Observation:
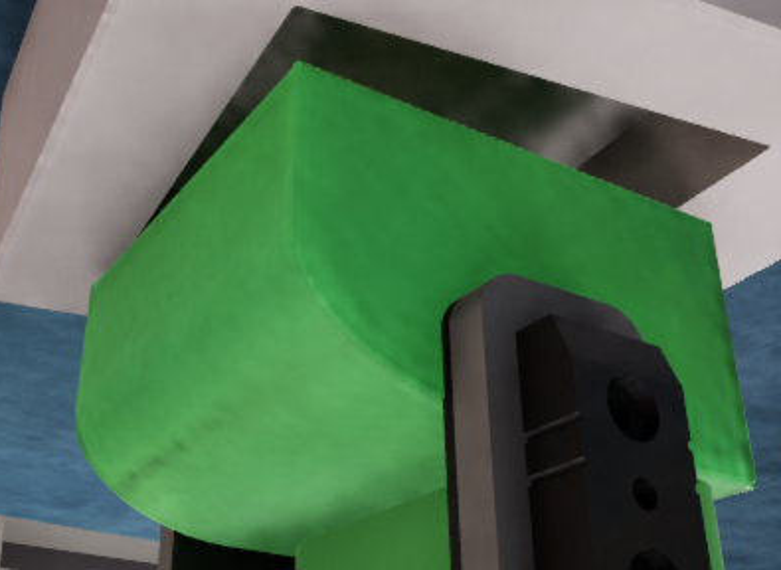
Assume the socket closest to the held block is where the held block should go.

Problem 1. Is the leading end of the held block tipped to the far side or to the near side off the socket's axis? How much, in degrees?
2 deg to the far side
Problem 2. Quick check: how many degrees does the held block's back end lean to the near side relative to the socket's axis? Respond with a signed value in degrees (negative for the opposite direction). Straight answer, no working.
2
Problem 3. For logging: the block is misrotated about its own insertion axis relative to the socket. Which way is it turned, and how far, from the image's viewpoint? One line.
clockwise 5 degrees
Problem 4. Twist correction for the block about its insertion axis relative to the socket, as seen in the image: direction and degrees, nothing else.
counterclockwise 5°
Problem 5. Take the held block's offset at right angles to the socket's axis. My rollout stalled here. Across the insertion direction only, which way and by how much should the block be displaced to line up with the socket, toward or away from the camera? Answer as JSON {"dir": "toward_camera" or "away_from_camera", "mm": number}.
{"dir": "toward_camera", "mm": 5.0}
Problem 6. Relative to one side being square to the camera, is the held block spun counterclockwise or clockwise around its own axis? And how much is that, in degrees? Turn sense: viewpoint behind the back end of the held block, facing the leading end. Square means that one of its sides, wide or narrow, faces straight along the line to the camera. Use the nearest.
34 deg clockwise
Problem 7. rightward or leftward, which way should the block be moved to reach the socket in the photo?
rightward
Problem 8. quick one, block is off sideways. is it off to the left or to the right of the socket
to the left
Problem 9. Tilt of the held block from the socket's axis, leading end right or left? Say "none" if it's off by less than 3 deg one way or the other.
none
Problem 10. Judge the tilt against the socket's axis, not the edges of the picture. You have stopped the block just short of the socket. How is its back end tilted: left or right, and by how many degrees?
Left, 2°
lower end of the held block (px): [377, 255]
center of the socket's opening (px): [409, 215]
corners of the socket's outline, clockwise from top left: [294, 4], [772, 146], [476, 338], [113, 271]
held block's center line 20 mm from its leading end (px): [379, 388]
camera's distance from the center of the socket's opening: 14.7 cm
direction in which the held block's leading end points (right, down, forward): [0.03, -0.89, 0.46]
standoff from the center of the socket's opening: 3.3 mm
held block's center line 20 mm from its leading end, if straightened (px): [385, 389]
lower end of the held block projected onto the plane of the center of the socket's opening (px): [376, 235]
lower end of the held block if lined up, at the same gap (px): [411, 236]
